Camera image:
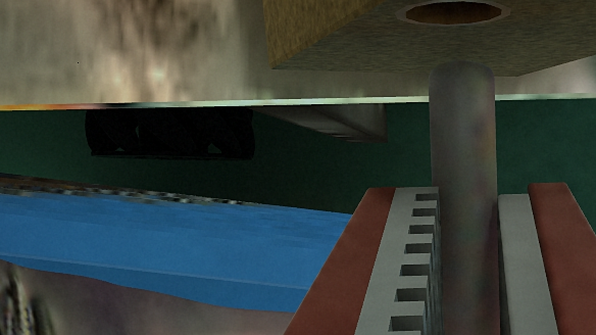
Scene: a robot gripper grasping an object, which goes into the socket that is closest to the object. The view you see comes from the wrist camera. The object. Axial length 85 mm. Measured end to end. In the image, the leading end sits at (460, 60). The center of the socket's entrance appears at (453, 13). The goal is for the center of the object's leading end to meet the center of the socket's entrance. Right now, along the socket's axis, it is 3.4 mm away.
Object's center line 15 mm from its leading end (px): (468, 218)
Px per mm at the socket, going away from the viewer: 2.6
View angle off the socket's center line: 78°
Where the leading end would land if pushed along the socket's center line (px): (457, 22)
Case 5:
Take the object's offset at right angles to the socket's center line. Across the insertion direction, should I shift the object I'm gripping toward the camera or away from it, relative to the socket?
I should shift it toward the camera.
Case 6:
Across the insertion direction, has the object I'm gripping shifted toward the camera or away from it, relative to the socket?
It has shifted away from the camera.
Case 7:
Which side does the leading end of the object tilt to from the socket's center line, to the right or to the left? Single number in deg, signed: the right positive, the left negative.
0
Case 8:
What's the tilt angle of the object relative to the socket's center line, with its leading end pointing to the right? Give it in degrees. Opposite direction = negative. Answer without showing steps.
0
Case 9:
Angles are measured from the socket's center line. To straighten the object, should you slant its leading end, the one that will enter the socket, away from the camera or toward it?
away
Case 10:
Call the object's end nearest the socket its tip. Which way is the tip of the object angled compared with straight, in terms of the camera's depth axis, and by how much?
Toward the camera, 5°
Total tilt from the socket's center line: 5°
